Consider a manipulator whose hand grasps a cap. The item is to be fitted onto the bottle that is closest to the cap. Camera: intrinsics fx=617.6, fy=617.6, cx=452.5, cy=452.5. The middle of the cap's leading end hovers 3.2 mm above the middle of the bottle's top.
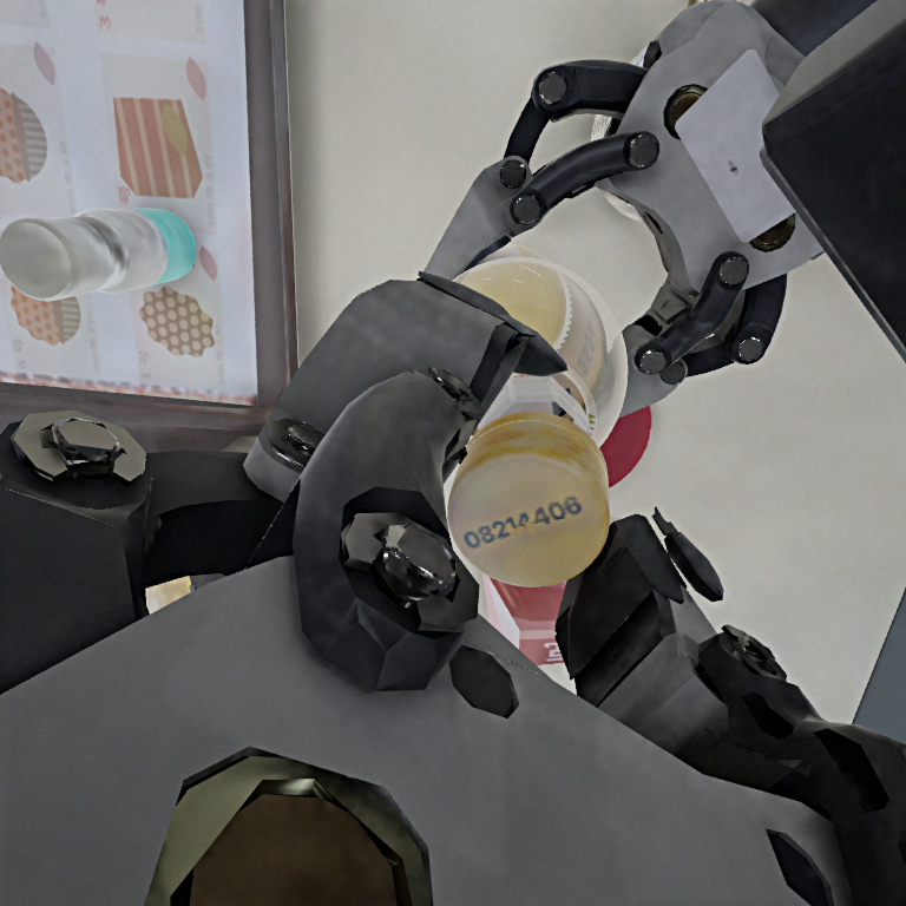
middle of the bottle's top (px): (534, 448)
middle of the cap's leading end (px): (531, 478)
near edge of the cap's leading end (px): (517, 411)
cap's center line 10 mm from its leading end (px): (528, 504)
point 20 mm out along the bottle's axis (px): (544, 491)
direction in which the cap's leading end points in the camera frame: [0.17, -0.44, 0.88]
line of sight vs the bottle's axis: 21.9 deg
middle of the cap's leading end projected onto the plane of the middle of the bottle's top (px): (530, 471)
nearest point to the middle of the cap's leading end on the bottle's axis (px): (535, 454)
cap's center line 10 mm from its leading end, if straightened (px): (536, 500)
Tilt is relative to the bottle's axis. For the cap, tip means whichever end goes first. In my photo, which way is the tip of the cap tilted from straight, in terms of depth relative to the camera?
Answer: Toward the camera
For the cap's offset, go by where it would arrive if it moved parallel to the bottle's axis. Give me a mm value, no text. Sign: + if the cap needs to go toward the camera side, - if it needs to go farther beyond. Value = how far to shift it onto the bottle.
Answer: 4.8
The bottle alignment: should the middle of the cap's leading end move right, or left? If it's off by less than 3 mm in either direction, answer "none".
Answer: none
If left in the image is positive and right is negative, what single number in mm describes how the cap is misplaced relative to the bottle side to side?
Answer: +1.7 mm
